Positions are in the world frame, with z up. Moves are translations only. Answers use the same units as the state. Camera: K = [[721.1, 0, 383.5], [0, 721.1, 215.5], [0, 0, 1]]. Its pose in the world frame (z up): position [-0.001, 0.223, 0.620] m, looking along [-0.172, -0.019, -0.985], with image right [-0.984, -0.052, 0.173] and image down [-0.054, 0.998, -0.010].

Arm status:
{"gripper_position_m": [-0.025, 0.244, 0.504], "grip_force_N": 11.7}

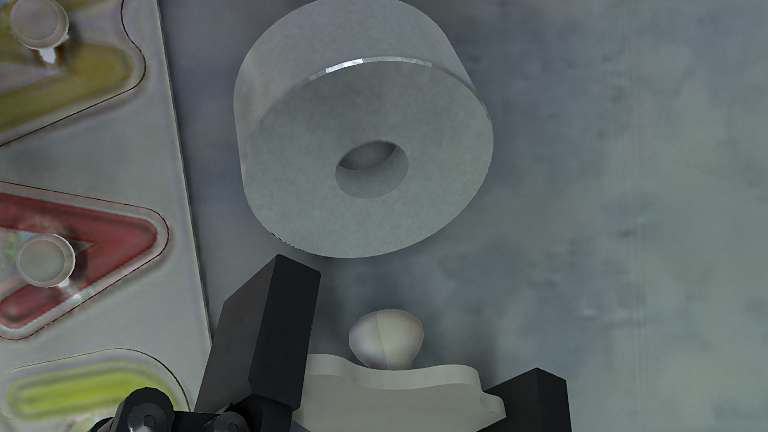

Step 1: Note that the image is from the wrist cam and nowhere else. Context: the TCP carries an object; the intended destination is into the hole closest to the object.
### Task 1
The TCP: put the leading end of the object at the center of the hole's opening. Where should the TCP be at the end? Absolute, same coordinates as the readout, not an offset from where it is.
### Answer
[-0.025, 0.217, 0.481]
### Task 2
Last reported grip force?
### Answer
11.7 N
